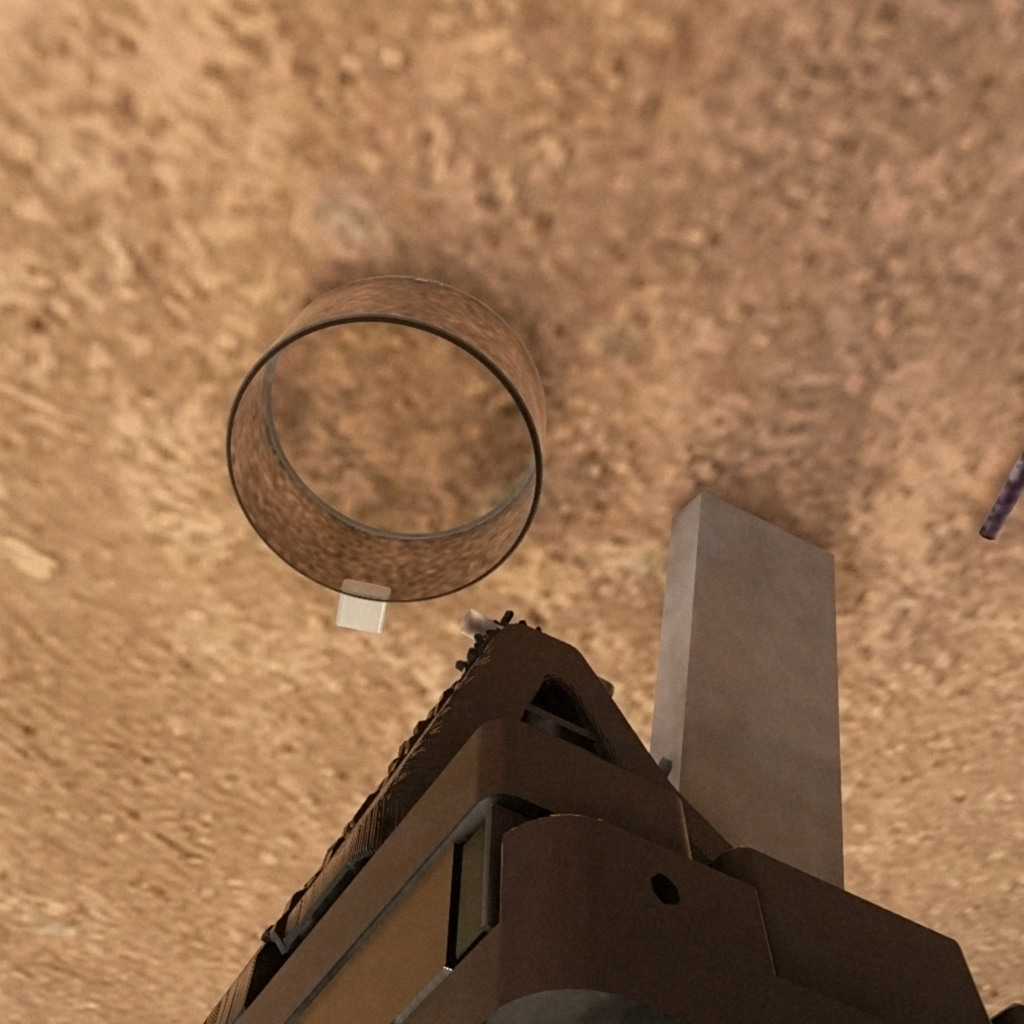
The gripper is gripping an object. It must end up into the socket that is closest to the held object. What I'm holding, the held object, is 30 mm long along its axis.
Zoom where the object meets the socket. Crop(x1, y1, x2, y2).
crop(530, 600, 730, 800)
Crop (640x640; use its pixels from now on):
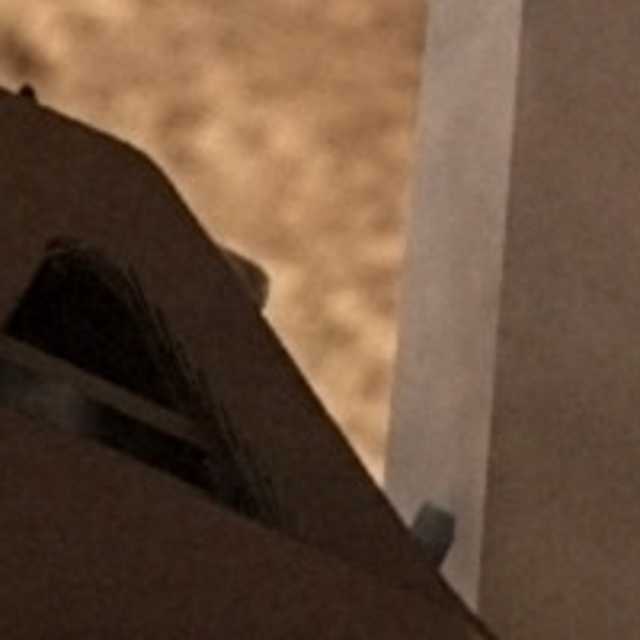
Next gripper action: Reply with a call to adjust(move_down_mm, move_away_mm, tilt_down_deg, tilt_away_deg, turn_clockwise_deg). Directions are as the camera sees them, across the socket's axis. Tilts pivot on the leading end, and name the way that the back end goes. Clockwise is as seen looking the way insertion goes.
adjust(8.3, -1.3, 5, -1, 0)
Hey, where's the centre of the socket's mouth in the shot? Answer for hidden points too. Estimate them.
(429, 538)
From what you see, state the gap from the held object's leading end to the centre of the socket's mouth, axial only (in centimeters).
1.46
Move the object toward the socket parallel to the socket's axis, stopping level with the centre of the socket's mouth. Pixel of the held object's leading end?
(469, 395)
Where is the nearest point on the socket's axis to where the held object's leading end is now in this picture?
(207, 450)
